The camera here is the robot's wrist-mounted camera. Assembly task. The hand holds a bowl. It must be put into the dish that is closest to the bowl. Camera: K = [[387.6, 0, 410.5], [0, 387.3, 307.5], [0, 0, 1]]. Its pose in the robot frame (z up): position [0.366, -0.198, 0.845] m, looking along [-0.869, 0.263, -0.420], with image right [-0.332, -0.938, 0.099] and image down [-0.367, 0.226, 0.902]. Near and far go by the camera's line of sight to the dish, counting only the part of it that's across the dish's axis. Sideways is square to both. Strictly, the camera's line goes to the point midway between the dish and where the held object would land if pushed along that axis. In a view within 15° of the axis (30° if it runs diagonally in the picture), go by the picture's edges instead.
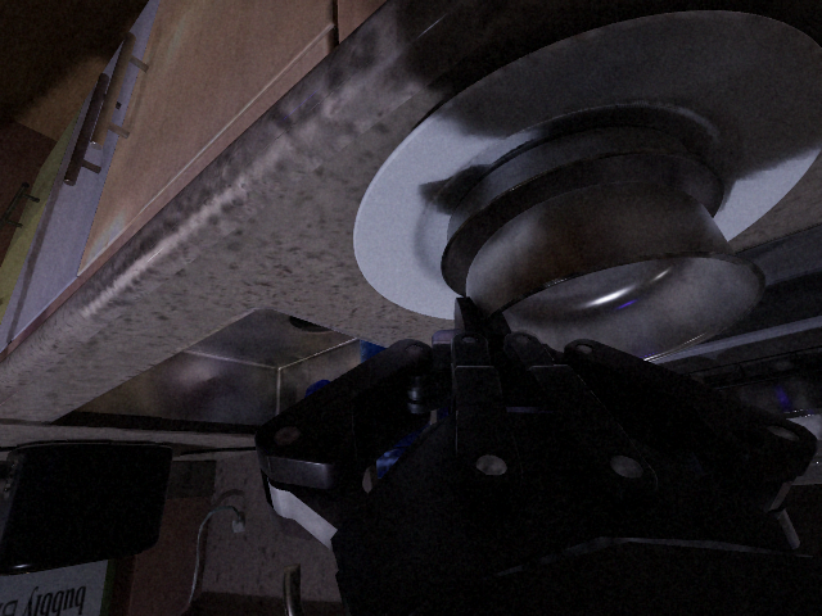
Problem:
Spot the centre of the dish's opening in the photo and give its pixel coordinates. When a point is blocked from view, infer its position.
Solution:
(568, 251)
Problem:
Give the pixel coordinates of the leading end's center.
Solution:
(571, 255)
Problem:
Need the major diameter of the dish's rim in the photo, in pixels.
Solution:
279 px
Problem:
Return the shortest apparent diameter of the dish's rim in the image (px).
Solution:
123 px
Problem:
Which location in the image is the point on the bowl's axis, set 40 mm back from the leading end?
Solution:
(598, 331)
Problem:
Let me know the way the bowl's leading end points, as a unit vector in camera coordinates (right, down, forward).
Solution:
[-0.07, -0.87, 0.50]
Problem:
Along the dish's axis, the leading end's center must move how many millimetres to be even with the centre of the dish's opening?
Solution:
11 mm
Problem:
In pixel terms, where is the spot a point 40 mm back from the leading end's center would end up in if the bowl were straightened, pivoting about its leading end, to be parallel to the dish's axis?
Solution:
(597, 334)
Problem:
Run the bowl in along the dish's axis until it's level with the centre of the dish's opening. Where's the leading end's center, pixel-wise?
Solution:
(565, 235)
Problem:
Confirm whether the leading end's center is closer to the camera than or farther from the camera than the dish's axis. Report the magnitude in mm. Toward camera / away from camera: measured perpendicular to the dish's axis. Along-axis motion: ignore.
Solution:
closer, 17 mm
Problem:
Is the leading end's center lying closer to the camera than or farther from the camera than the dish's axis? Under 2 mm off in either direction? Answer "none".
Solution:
closer
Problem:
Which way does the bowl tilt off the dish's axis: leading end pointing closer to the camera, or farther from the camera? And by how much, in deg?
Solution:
farther, 5°
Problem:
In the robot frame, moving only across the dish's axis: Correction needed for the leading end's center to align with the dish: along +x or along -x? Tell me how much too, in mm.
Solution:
-x, 16 mm
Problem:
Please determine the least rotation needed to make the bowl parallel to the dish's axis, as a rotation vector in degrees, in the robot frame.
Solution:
[0, -5, 0]
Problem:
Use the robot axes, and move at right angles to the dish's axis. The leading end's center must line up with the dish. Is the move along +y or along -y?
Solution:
-y
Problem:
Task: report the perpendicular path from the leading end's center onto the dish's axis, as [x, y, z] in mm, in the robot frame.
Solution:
[-16.5, -1.9, 0.0]
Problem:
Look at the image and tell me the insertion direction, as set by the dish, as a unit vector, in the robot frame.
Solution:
[0.00, 0.00, -1.00]
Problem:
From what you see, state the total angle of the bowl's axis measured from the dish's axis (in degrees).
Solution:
5°
